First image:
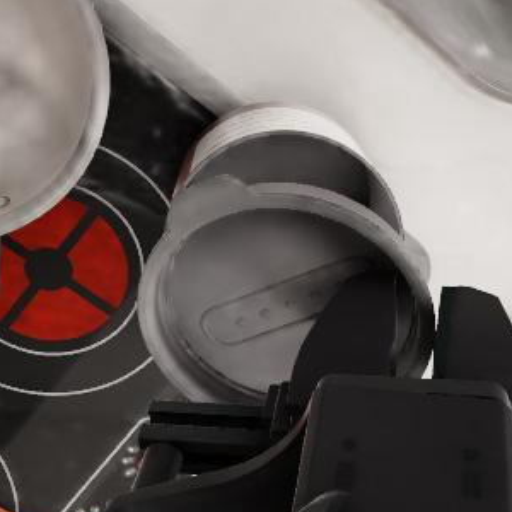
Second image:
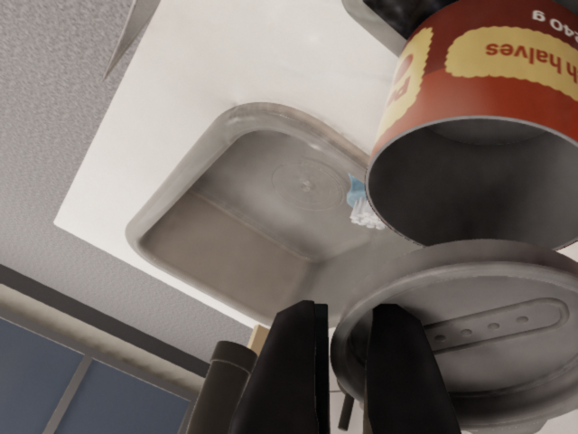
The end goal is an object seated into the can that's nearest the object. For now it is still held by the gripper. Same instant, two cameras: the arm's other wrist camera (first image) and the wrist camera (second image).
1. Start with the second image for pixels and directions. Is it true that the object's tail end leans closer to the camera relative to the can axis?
yes
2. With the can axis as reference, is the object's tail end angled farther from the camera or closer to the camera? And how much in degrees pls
13° closer
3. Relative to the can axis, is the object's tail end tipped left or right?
right
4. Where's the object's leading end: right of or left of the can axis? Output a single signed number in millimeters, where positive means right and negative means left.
0.8
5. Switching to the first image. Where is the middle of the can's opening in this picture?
(285, 249)
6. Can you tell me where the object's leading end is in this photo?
(291, 300)
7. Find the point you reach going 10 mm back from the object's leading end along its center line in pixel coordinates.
(285, 327)
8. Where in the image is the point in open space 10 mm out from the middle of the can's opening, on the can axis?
(287, 261)
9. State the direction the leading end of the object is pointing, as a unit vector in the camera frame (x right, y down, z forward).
[0.09, -0.56, 0.82]
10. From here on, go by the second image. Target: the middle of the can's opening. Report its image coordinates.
(475, 199)
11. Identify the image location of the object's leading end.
(465, 327)
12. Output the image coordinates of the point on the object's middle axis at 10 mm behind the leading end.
(472, 363)
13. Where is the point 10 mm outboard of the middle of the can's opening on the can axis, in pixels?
(472, 228)
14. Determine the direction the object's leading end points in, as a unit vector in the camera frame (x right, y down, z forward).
[0.10, -0.66, 0.75]
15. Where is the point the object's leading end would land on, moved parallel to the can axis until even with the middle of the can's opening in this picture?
(478, 201)
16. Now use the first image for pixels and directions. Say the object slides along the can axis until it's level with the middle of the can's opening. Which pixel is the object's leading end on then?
(282, 248)
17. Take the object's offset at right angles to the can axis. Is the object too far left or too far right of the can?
left
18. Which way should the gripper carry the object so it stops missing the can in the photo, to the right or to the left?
It should carry it to the right.
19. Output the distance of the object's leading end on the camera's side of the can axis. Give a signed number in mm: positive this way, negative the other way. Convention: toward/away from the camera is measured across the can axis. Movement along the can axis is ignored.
0.5
